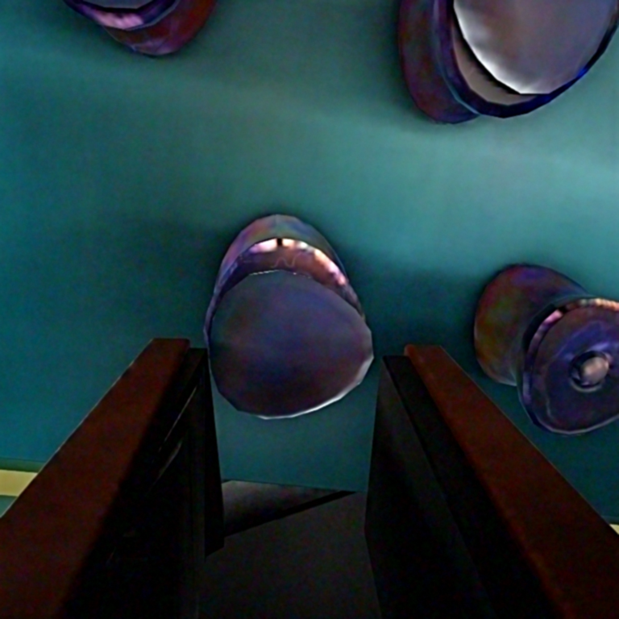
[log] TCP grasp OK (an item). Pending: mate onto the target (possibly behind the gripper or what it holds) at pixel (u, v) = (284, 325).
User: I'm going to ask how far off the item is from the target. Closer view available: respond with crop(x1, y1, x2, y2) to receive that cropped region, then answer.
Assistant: crop(160, 200, 440, 480)
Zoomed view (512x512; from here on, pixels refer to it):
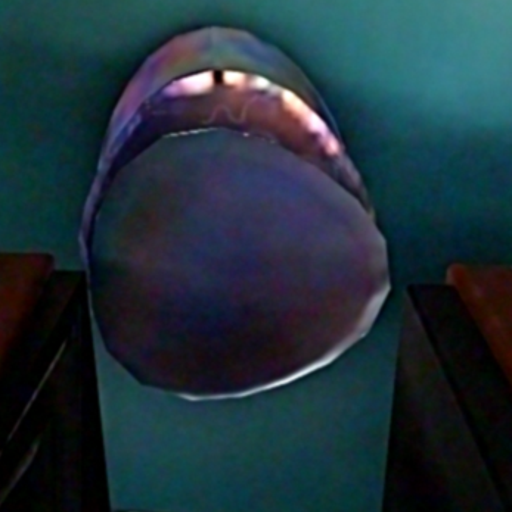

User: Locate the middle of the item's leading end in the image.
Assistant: [232, 268]

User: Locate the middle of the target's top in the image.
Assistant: [227, 228]

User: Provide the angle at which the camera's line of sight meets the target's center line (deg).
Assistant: 21

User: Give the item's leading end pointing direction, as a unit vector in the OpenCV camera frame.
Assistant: [-0.05, -0.40, 0.91]

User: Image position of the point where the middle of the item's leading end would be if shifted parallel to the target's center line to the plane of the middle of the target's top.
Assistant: [228, 220]

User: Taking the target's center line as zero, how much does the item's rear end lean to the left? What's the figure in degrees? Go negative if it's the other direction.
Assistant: 2

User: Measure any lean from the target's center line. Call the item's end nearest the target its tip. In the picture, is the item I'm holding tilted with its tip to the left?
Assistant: No

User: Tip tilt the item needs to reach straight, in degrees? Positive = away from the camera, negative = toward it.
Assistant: +5°

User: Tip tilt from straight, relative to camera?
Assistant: 5° toward the camera.

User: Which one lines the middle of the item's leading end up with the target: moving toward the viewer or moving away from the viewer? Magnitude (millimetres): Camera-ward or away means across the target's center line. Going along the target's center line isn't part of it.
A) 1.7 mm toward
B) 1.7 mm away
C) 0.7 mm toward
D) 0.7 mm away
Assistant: D

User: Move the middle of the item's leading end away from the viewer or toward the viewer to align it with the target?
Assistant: Away

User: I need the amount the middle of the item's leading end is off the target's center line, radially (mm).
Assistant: 0.7
